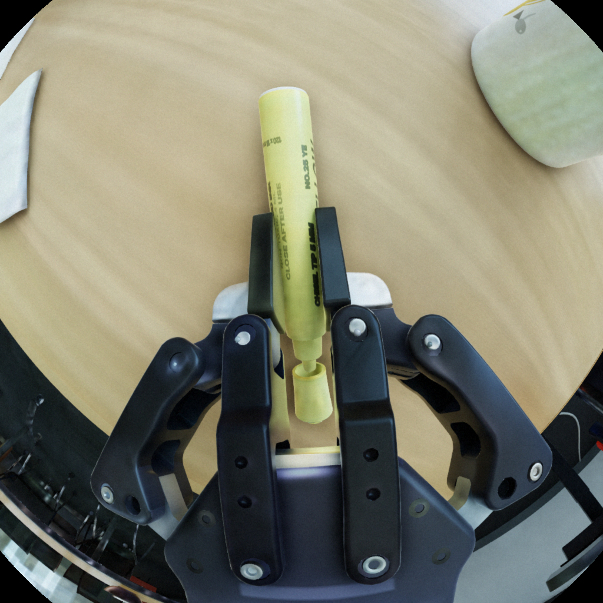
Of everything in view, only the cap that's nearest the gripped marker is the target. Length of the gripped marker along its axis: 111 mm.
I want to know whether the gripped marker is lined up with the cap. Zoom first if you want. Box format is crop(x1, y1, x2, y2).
crop(240, 310, 370, 440)
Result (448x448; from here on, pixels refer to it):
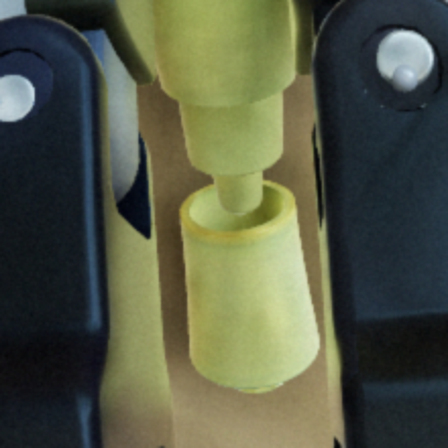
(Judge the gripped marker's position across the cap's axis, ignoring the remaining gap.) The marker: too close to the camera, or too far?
Too close
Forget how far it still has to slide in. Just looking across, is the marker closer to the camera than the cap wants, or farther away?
closer
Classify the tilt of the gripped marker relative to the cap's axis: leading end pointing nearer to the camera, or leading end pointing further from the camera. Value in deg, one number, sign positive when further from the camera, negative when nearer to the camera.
3
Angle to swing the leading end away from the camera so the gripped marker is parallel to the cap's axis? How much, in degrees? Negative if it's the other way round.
-3
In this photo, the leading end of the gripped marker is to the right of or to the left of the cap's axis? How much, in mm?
0.4 mm right
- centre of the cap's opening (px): (237, 206)
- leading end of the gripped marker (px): (241, 215)
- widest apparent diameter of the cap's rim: 95 px
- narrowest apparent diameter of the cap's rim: 47 px
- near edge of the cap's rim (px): (240, 230)
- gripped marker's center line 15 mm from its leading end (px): (231, 109)
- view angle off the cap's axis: 60°
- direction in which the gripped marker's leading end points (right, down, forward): [0.09, 0.95, 0.31]
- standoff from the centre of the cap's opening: 2.6 mm
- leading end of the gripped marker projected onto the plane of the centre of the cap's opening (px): (243, 232)
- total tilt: 3°
